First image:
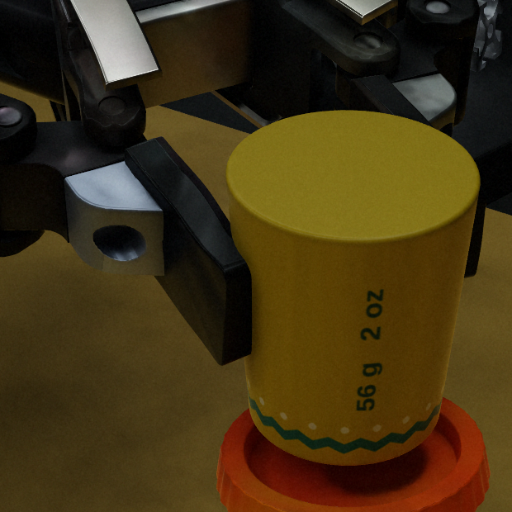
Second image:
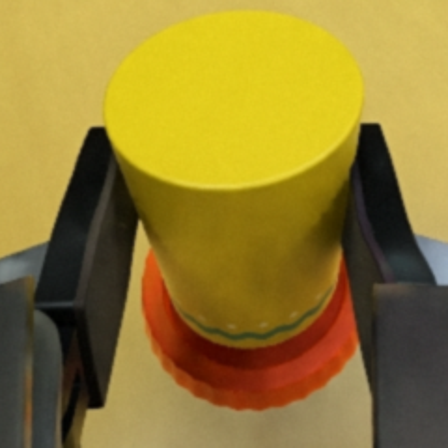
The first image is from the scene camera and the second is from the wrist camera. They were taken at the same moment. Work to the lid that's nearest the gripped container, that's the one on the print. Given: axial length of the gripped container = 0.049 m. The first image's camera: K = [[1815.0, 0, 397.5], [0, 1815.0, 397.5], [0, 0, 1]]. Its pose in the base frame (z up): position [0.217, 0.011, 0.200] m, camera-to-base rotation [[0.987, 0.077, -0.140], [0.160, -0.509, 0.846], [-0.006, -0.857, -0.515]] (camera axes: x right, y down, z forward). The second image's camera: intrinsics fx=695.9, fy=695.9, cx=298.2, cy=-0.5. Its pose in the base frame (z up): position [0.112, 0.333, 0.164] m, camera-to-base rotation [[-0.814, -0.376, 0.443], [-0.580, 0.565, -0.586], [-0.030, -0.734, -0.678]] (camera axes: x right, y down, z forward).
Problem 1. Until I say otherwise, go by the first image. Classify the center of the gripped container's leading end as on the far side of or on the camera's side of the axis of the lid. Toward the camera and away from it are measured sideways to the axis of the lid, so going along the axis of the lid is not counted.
far side
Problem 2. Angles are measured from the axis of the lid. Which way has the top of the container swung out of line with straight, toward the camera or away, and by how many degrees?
Toward the camera, 7°
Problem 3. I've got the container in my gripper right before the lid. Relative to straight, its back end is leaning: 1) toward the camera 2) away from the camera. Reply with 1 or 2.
1
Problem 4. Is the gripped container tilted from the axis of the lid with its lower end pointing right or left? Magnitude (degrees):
3° left
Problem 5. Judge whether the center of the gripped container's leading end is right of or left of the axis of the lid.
left
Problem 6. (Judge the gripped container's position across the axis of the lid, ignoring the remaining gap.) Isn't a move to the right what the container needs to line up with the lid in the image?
Yes
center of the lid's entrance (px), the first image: [352, 444]
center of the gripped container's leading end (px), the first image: [344, 405]
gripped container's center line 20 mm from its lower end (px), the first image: [348, 315]
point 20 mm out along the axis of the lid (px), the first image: [350, 348]
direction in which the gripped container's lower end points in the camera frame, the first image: [-0.05, 0.79, 0.61]
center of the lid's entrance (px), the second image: [255, 269]
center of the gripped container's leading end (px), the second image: [253, 265]
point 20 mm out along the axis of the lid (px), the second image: [247, 220]
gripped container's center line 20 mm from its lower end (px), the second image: [246, 201]
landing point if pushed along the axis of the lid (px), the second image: [256, 281]
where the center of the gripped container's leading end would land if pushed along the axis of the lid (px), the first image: [345, 438]
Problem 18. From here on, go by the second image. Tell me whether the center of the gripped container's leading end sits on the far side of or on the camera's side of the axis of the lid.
camera's side
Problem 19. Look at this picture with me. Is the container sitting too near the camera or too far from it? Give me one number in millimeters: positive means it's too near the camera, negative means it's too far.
+2.6 mm
